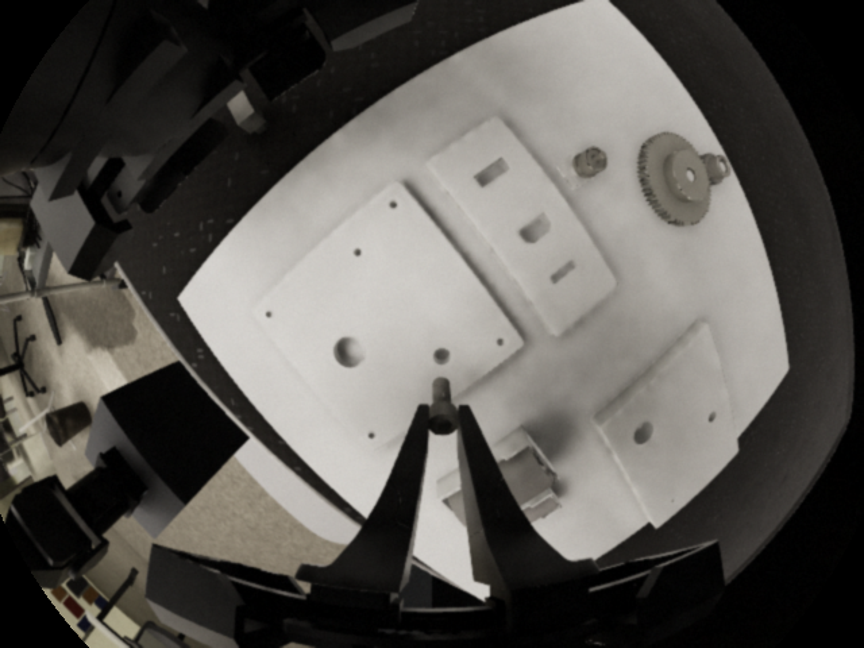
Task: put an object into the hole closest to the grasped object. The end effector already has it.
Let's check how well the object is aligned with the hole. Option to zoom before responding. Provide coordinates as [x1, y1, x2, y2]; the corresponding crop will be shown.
[360, 300, 500, 440]
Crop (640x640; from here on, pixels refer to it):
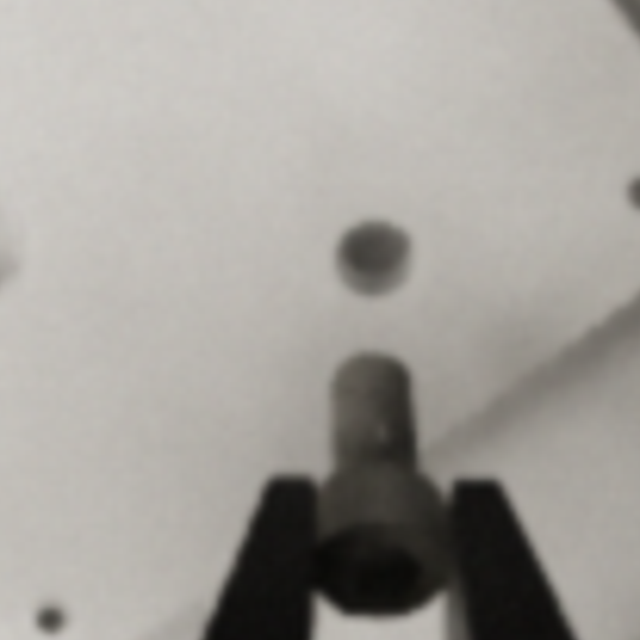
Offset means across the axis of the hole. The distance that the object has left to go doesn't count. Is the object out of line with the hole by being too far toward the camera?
No
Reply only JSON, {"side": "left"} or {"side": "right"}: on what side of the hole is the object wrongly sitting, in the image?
{"side": "left"}
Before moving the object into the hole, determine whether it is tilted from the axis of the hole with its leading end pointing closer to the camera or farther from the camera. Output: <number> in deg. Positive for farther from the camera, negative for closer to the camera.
-16
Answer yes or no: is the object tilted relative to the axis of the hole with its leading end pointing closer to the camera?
yes
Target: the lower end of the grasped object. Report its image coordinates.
[371, 381]
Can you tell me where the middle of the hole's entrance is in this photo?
[375, 259]
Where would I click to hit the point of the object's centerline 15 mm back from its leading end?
[375, 475]
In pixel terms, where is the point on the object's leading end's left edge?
[331, 384]
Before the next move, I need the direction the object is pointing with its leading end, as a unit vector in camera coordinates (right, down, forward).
[-0.01, -0.45, 0.89]
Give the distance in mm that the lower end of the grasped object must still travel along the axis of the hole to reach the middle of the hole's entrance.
Can't tell exactly at this size: roughly 9 to 27 mm. A closer look would settle it.
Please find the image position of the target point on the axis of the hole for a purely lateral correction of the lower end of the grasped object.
[381, 313]
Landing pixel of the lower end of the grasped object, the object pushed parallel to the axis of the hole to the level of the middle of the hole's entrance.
[366, 320]
